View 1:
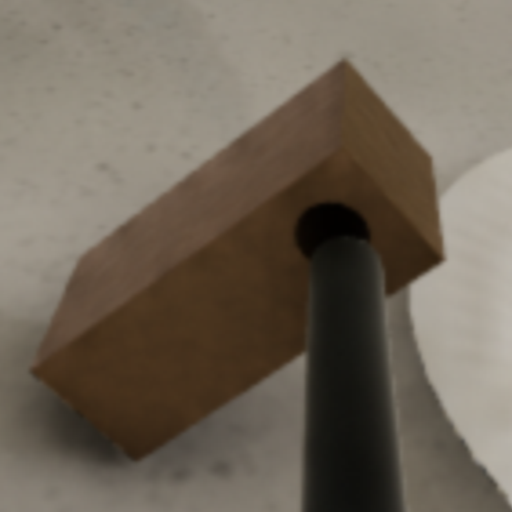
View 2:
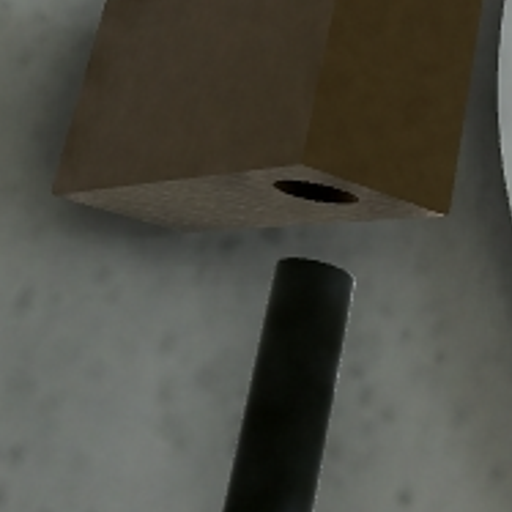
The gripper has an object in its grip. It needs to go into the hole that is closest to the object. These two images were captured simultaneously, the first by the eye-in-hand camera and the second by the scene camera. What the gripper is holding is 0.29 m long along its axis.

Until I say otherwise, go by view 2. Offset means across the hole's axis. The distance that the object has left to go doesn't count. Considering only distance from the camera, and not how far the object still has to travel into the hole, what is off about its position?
It is too close to the camera
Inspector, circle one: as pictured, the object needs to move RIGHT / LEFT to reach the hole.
Left
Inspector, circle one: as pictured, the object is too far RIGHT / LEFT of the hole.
Right
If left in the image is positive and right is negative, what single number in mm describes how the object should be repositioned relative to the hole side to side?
+1.8 mm
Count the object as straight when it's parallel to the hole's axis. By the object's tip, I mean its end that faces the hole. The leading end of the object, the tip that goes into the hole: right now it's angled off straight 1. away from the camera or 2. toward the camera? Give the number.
1
